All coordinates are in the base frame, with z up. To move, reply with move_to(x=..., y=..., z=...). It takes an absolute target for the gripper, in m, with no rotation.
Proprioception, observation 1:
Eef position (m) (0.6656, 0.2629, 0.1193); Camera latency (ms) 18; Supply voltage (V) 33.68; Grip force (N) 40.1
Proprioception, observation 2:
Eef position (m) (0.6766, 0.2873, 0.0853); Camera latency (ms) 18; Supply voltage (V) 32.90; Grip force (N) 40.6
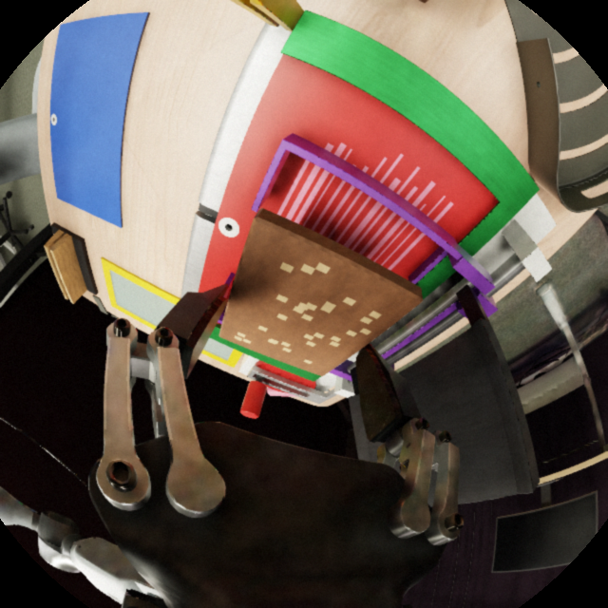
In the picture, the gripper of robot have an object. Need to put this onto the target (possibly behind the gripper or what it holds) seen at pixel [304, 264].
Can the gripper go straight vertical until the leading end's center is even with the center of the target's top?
move_to(x=0.6766, y=0.2873, z=0.0454)
